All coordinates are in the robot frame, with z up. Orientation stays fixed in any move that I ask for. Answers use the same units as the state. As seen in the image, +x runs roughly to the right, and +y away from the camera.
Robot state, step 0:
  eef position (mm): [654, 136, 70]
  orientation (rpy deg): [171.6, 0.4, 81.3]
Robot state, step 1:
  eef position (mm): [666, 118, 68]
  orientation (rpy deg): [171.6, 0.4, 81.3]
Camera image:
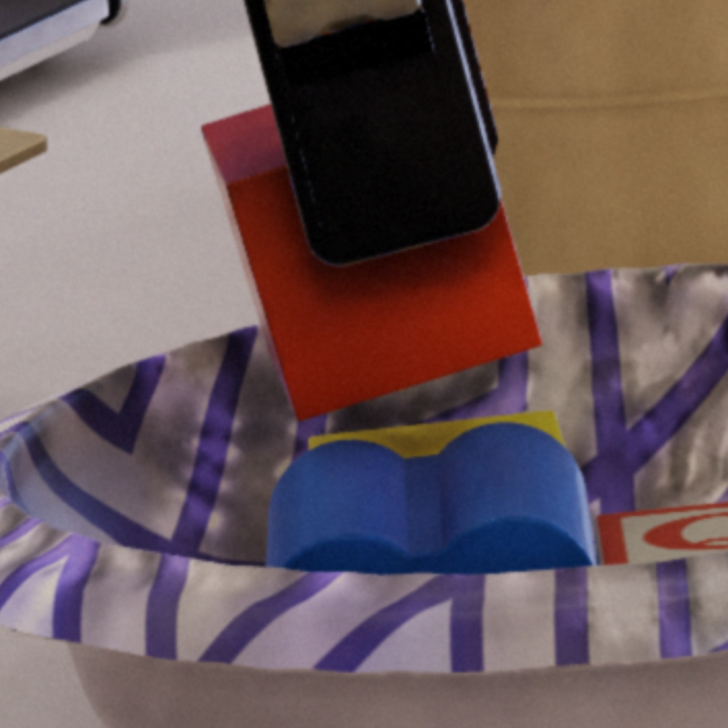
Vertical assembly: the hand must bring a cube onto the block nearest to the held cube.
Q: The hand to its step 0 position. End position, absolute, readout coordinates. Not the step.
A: [654, 136, 70]
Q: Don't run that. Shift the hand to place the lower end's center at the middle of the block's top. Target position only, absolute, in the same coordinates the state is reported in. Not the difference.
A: [668, 115, 56]
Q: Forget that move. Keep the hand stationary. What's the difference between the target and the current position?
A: [0, 0, 0]
